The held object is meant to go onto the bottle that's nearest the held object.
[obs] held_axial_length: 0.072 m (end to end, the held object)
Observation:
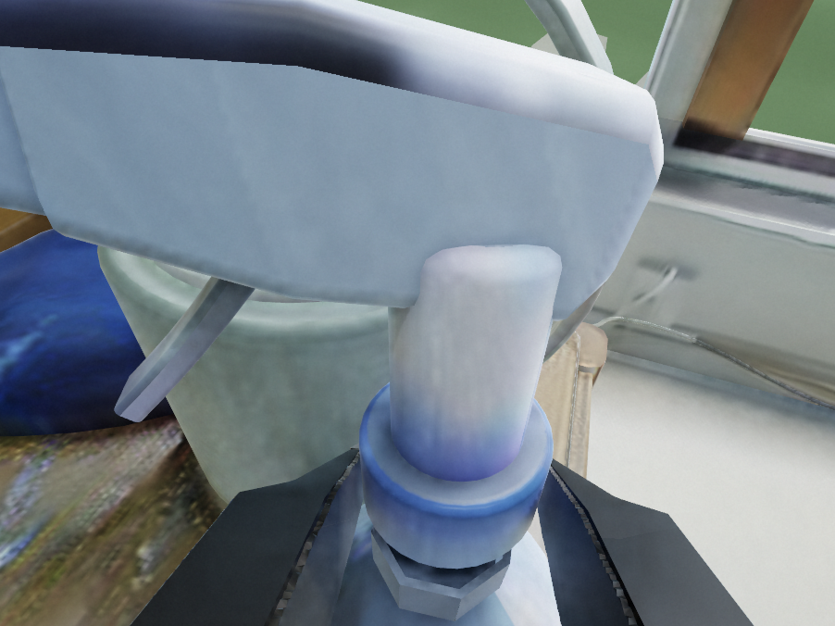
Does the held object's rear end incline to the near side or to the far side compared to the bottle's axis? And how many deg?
5 degrees to the far side
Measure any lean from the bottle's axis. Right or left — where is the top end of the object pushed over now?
It is pushed over to the left.
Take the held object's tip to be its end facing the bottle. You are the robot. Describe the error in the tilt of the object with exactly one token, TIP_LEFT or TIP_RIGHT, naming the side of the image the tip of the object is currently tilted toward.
TIP_RIGHT
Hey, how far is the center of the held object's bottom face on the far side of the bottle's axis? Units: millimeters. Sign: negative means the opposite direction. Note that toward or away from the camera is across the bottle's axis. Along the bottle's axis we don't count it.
+6
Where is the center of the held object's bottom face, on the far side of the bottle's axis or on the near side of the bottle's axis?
Far side
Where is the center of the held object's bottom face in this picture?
[451, 481]
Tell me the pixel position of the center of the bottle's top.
[445, 520]
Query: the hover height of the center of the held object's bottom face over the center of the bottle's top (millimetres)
4
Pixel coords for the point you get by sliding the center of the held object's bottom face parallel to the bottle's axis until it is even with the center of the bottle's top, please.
[449, 492]
